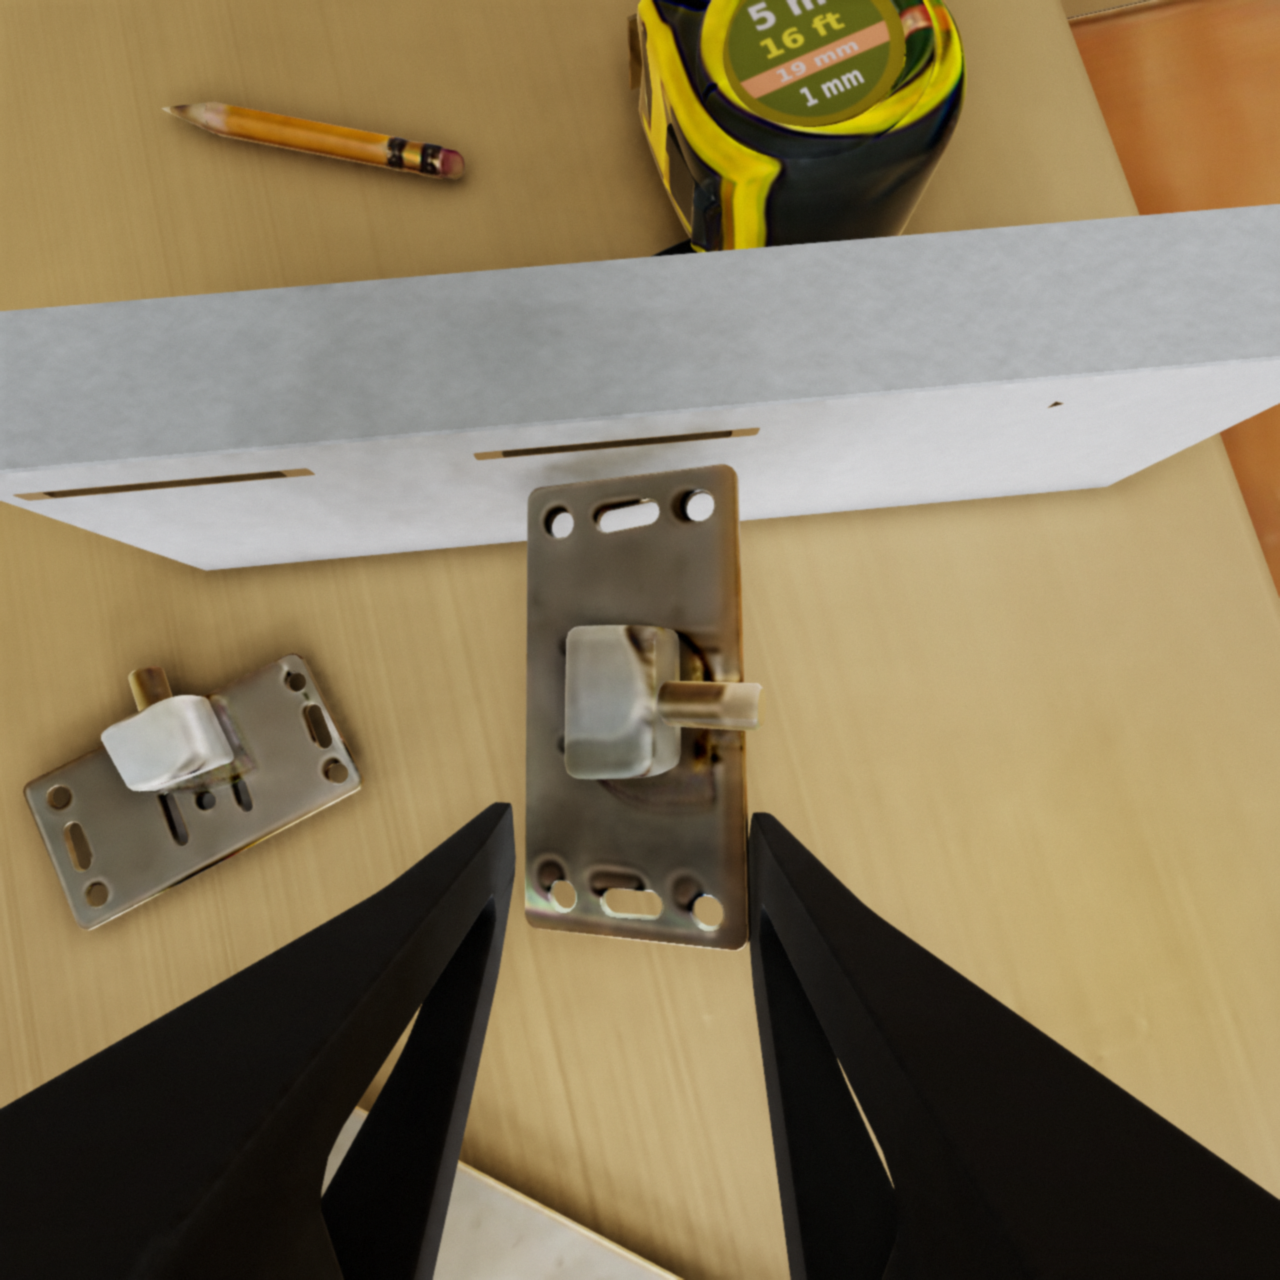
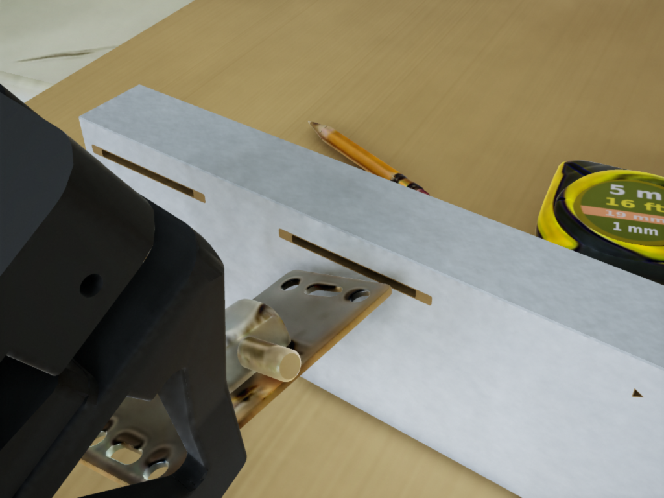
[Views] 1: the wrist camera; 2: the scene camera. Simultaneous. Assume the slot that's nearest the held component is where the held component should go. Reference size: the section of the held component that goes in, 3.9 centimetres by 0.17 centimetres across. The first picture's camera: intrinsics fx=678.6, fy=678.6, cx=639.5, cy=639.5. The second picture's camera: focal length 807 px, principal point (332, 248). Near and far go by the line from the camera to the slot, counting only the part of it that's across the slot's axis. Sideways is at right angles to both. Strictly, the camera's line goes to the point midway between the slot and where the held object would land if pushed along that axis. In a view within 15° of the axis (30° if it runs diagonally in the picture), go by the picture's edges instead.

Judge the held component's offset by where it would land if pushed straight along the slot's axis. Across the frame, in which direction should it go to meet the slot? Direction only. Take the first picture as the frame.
left
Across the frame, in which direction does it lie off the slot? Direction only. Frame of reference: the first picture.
right
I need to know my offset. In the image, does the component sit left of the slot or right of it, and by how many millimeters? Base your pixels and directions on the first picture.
Right of it, 0.8 mm
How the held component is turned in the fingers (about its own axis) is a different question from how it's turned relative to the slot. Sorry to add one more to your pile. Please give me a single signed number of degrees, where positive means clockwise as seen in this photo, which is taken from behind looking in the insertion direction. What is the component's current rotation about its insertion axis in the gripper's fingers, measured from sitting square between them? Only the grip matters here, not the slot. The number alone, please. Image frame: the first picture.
-22
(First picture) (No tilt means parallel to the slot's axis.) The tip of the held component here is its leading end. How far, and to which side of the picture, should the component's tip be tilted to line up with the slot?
5° to the left
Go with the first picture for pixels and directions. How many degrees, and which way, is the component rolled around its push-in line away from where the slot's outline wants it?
23° counterclockwise.
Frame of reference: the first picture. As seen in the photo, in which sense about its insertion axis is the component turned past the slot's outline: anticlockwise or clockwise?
anticlockwise
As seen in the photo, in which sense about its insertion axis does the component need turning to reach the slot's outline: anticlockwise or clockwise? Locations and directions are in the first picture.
clockwise
